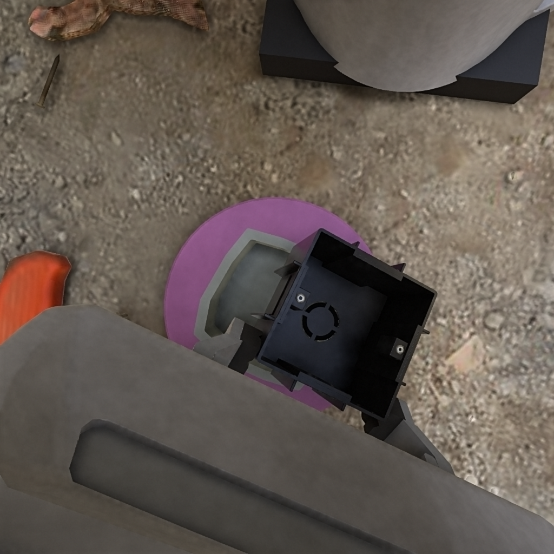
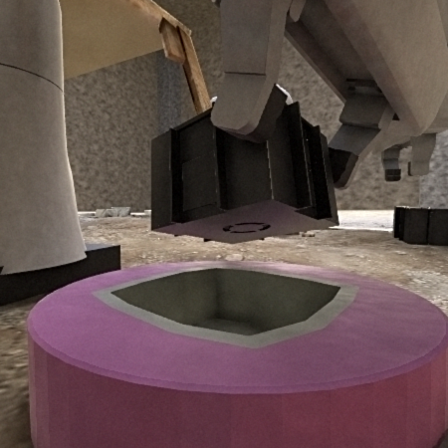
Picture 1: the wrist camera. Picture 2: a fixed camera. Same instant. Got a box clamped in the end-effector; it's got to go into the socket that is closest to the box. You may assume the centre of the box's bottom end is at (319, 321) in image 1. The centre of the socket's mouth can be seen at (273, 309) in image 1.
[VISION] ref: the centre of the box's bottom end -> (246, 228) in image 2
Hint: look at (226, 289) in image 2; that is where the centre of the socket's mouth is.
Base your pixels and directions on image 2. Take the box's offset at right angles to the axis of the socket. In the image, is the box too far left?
No

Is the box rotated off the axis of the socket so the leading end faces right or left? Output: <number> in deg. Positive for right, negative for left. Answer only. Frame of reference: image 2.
+3.2

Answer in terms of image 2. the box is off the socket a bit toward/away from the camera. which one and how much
away, 27 mm

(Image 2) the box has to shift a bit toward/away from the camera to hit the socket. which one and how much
toward, 27 mm

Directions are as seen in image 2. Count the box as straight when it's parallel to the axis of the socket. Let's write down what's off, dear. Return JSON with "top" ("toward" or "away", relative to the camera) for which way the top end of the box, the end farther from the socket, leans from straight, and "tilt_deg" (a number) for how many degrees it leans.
{"top": "away", "tilt_deg": 15.9}

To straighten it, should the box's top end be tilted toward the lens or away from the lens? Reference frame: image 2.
Toward the lens, 15.9 degrees.

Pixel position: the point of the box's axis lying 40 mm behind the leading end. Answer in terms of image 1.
(347, 323)

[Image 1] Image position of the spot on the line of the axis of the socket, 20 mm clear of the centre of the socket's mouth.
(270, 312)

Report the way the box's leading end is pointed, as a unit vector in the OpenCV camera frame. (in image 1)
[-0.20, 0.09, 0.98]

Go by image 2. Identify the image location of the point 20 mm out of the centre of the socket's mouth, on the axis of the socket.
(226, 238)

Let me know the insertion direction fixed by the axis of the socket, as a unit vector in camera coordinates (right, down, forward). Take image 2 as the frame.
[0.02, 1.00, 0.03]

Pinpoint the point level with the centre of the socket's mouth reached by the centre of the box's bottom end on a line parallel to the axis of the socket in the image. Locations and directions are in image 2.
(246, 275)

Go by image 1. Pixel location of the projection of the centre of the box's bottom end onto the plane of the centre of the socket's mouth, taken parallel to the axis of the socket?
(317, 316)

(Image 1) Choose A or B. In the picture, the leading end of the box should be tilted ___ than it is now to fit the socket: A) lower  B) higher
B

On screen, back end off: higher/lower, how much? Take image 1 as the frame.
Higher, 5.5°

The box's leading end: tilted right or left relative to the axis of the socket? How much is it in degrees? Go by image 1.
left, 15.2°
